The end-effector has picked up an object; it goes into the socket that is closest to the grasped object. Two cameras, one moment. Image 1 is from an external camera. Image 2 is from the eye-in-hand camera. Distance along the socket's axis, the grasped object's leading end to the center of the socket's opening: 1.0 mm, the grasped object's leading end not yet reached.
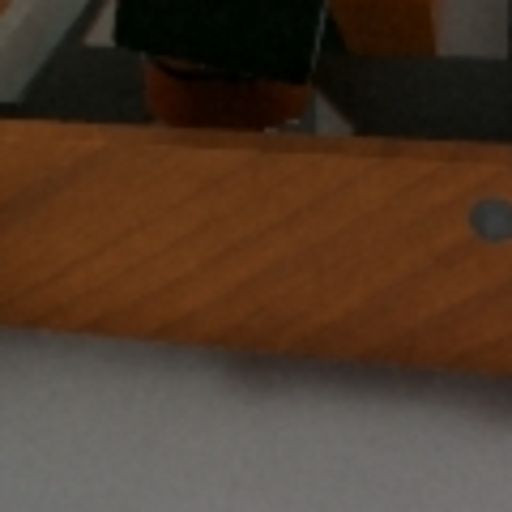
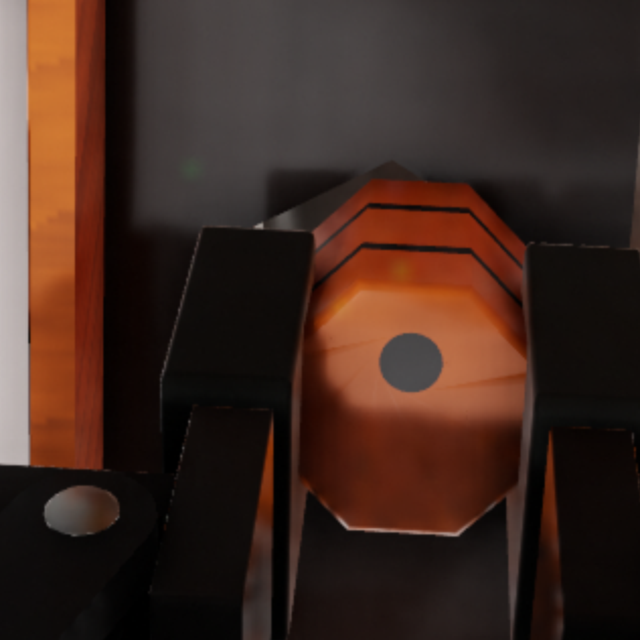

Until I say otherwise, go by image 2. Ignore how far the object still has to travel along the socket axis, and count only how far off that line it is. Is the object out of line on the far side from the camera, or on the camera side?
On the camera side, 2 mm.
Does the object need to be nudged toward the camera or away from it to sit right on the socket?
Away from it
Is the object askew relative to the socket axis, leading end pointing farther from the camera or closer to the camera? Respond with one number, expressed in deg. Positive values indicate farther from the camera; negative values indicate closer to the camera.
0
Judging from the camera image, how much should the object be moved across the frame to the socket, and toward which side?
2 mm toward the left
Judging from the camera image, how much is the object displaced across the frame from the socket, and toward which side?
2 mm toward the right
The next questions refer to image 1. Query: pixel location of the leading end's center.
[230, 103]
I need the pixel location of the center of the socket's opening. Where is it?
[248, 123]
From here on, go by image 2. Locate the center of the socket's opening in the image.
[385, 308]
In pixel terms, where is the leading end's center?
[414, 287]
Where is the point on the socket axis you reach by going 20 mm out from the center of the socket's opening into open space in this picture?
[369, 432]
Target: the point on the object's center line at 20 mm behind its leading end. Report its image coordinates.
[408, 406]
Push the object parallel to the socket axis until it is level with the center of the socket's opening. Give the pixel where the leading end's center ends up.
[415, 282]
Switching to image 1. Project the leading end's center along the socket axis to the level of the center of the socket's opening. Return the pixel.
[231, 113]
